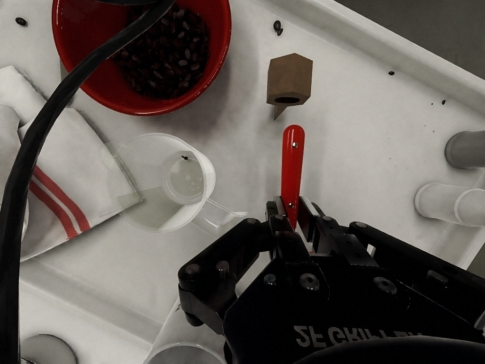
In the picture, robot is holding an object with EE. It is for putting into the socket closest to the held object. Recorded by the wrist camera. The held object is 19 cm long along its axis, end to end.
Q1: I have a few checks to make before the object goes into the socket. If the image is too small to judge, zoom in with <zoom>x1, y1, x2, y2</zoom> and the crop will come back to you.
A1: <zoom>220, 80, 350, 210</zoom>
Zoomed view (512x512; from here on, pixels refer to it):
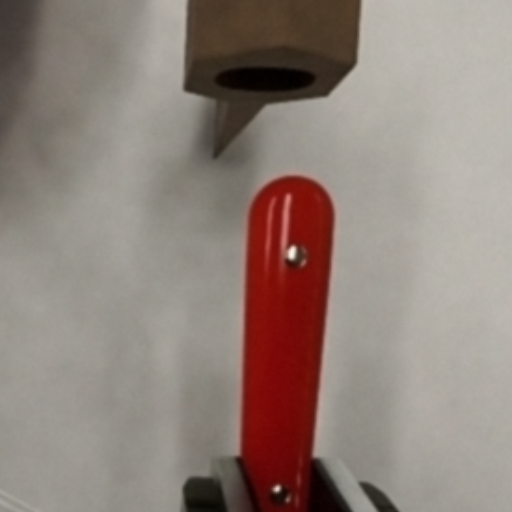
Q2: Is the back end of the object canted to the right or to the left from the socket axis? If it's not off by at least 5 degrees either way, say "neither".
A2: neither
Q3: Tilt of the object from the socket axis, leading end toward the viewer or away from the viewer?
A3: Toward
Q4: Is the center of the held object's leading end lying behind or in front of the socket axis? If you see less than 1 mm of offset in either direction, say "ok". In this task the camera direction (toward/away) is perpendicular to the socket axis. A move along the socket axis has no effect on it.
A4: In front
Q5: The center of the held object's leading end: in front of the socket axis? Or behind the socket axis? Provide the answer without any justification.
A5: In front
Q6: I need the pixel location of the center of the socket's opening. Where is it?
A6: (264, 79)
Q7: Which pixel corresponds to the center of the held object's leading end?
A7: (293, 175)
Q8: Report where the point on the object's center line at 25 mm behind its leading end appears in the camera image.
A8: (285, 299)
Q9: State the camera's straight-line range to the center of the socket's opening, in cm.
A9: 17.6 cm
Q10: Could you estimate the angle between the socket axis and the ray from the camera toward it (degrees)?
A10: 71.4
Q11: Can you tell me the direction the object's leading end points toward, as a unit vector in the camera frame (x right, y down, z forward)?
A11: [0.03, -0.99, -0.14]
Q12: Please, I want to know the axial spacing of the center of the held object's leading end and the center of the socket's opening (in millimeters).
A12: 21.0
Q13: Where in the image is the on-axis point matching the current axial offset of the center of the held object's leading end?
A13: (258, 181)
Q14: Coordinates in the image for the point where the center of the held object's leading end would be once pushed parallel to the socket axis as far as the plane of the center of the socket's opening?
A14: (300, 69)
